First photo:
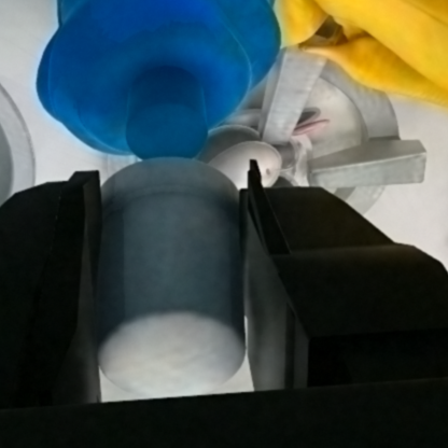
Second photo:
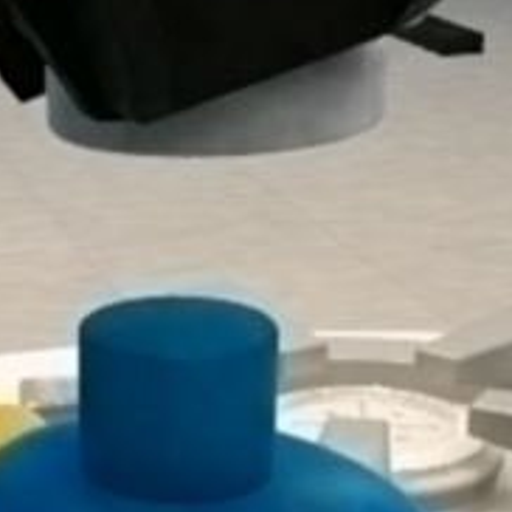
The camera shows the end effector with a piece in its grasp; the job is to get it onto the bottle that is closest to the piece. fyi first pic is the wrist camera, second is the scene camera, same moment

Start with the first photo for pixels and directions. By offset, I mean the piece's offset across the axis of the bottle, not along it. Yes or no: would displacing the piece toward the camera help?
Yes

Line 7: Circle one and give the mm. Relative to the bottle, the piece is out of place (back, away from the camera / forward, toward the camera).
Back, away from the camera, 2.7 mm

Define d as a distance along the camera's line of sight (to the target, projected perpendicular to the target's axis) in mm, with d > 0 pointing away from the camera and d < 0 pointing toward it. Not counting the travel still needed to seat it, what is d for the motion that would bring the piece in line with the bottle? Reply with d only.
-2.7
